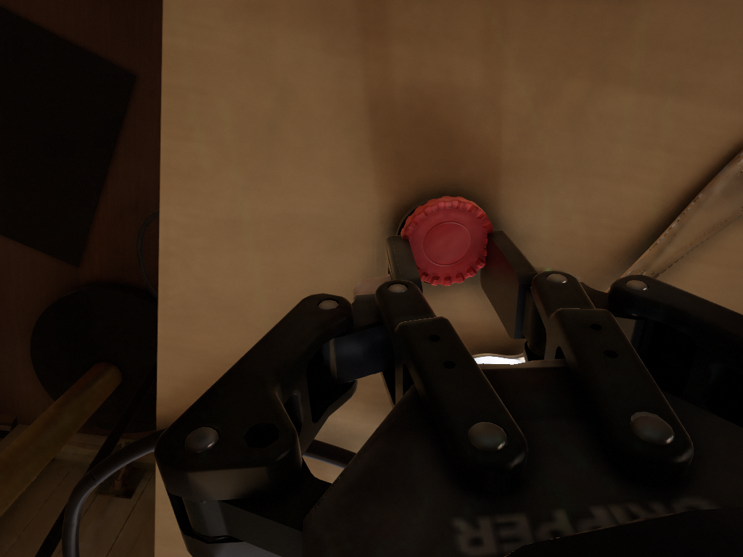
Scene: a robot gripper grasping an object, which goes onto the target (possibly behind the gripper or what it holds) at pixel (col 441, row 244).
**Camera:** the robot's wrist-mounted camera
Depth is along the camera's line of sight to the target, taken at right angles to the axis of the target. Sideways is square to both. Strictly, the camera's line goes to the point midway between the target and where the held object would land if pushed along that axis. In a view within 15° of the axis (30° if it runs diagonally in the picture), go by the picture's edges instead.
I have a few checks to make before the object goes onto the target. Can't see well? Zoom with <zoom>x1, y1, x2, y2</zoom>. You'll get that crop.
<zoom>360, 110, 540, 290</zoom>
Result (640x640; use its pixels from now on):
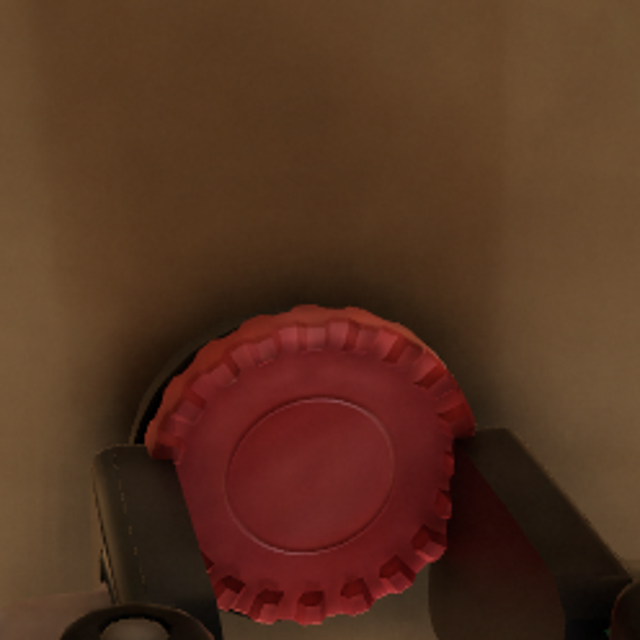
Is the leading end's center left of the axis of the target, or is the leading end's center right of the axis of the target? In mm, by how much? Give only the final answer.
right, 1.9 mm
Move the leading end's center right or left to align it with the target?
left
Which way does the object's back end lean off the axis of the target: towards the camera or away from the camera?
away
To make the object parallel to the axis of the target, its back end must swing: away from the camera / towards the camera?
towards
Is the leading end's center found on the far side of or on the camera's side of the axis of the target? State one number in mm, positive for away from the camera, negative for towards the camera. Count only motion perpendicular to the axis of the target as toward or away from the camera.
-2.3
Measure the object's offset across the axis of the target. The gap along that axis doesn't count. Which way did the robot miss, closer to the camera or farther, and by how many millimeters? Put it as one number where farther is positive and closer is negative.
-2.3 mm
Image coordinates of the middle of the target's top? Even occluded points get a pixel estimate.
(289, 476)
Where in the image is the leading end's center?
(302, 458)
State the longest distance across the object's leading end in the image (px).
332 px
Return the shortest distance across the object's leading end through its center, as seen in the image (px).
288 px
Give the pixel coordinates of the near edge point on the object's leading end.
(240, 321)
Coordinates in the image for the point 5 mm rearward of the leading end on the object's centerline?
(313, 480)
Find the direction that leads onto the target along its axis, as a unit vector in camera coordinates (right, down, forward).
[0.00, -0.37, 0.93]
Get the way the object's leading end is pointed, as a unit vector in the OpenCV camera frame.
[-0.08, -0.49, 0.87]
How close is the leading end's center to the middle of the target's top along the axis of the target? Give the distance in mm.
3.3 mm
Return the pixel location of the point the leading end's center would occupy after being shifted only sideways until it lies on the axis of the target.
(294, 486)
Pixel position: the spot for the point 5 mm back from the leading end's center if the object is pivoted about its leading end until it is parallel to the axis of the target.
(310, 474)
